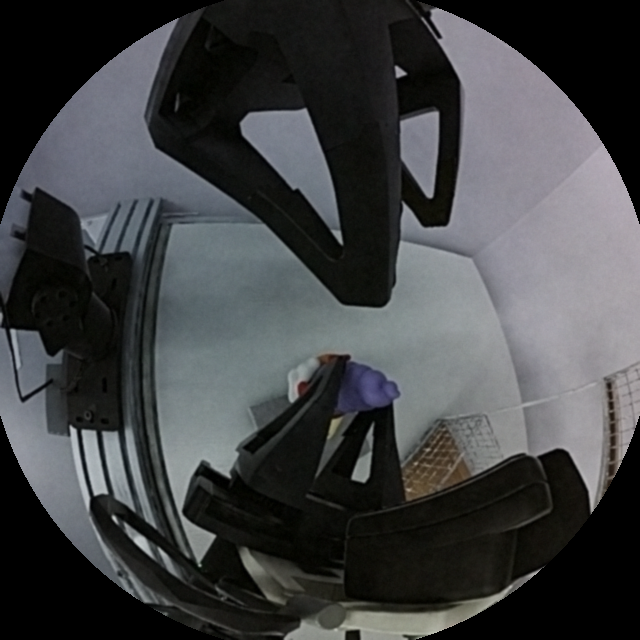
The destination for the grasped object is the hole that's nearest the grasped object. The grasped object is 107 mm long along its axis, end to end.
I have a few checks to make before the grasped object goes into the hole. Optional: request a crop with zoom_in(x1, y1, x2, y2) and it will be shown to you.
zoom_in(240, 290, 420, 470)
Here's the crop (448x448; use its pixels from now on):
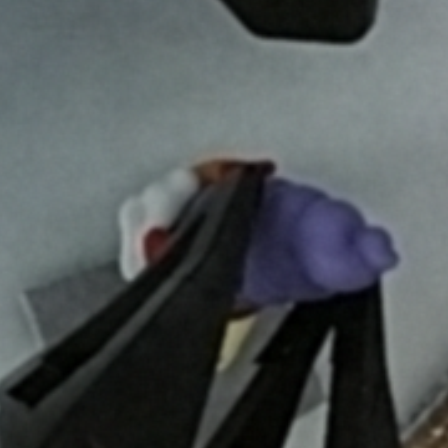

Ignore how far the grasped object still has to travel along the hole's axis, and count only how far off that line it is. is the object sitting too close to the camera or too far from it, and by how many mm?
too close to the camera, 13 mm

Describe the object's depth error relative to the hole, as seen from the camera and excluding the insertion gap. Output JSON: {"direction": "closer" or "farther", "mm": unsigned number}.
{"direction": "closer", "mm": 13}

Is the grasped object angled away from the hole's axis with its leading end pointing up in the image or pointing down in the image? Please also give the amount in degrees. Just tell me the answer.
8° up

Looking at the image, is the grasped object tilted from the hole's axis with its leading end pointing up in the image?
yes

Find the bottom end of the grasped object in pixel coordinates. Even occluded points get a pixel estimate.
(172, 238)

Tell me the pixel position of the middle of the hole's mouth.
(198, 313)

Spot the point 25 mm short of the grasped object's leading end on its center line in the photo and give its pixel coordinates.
(197, 238)

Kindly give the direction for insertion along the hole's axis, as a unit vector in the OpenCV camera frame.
[-0.34, 0.39, 0.86]

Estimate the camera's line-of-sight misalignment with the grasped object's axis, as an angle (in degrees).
18

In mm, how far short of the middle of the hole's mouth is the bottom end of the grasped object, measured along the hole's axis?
Hard to tell at this size: roughly 12 to 37 mm. A closer look would settle it.

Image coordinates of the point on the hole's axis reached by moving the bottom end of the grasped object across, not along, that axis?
(224, 312)

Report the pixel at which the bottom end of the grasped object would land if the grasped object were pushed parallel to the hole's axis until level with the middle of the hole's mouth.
(152, 246)

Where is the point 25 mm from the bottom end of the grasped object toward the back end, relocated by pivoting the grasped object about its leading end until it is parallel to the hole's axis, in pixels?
(196, 228)
